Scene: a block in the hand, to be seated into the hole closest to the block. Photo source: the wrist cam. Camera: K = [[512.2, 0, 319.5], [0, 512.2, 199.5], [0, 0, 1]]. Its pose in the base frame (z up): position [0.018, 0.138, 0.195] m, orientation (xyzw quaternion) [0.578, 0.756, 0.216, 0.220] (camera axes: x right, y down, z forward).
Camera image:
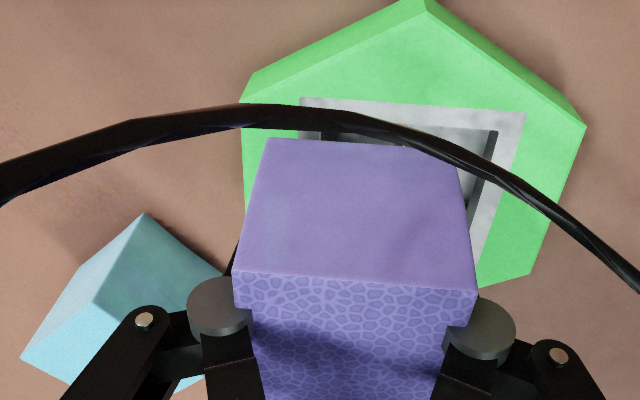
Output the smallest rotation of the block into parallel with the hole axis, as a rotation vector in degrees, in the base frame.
[1, -4, 0]

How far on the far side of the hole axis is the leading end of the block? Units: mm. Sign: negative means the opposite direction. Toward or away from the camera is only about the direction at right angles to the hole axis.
-5.1

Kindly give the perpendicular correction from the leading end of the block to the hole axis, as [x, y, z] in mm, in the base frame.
[-0.3, 17.9, 0.0]

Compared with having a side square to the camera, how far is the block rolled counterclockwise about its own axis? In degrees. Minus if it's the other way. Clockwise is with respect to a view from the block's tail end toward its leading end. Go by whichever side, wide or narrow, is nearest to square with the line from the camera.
-2

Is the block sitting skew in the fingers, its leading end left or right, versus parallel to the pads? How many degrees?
0°

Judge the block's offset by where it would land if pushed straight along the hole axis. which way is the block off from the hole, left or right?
left

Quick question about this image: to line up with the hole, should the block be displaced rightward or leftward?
It should be displaced rightward.

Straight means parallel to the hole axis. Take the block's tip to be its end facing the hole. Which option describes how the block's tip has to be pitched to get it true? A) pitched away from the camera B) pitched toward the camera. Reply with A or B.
A

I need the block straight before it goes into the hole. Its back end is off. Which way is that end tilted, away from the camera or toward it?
Away from the camera.
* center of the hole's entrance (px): (397, 195)
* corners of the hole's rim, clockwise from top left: (319, 117), (499, 130), (463, 262), (314, 249)
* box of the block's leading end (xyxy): [266, 135, 452, 274]
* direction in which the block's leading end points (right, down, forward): [0.08, -0.63, 0.77]
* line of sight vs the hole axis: 35°
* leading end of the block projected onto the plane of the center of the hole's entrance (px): (353, 185)
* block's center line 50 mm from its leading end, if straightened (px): (346, 316)
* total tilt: 4°
